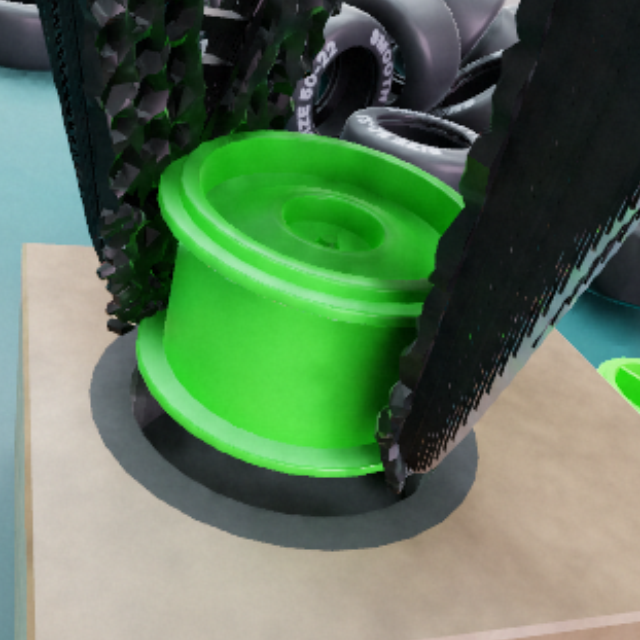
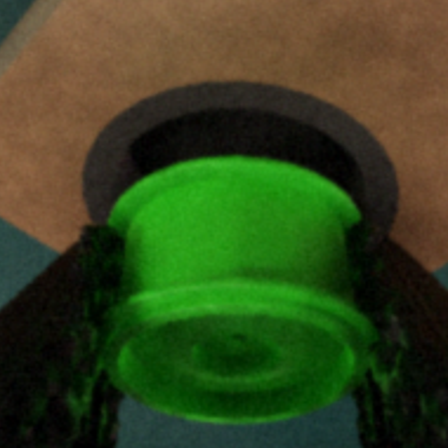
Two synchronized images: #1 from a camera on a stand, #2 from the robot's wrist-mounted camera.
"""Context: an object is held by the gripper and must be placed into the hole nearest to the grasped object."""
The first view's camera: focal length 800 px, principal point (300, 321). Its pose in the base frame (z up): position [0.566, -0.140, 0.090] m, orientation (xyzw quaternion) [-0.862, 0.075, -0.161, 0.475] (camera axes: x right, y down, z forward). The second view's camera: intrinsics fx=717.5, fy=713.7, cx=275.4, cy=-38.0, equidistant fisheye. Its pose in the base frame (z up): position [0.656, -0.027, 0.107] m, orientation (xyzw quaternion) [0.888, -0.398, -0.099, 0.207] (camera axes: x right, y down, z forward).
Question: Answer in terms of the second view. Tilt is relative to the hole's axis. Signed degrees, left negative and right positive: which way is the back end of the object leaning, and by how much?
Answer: +4°
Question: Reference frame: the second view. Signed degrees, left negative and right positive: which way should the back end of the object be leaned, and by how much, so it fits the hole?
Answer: -4°
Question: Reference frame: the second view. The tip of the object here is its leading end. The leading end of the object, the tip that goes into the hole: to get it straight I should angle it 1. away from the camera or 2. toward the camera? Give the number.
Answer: 1
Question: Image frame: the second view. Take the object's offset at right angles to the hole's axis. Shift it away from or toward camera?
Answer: Toward
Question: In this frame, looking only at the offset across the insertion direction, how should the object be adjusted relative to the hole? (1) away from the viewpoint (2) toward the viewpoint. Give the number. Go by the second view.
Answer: 2
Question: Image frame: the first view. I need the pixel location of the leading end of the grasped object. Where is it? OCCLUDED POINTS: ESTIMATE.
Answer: (290, 371)
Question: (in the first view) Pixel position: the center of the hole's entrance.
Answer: (289, 401)
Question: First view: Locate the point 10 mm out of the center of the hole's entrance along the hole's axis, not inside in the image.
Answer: (307, 328)
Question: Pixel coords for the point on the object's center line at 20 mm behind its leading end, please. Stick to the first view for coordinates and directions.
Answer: (335, 215)
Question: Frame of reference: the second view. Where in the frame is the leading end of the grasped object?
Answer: (235, 235)
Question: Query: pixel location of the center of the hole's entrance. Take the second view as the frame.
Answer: (239, 207)
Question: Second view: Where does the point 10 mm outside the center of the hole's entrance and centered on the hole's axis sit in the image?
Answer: (235, 261)
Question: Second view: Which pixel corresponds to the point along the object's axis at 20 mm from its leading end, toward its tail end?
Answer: (236, 361)
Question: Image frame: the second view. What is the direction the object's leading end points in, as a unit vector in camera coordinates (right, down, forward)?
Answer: [-0.05, -0.49, 0.87]
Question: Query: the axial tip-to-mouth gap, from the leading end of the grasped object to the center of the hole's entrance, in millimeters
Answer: 4.5 mm
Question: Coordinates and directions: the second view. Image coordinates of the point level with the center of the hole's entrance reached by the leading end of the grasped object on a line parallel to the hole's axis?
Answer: (237, 211)
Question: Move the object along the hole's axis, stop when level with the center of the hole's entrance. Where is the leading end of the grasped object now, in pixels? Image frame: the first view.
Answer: (283, 403)
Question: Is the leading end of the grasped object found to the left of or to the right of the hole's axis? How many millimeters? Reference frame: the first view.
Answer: Left, 0.7 mm
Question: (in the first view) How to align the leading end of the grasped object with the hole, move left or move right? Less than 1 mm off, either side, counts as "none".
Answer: none
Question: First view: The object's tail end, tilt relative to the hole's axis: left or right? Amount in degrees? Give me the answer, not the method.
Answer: Right, 2°
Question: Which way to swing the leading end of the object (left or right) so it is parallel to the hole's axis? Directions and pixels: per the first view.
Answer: Right
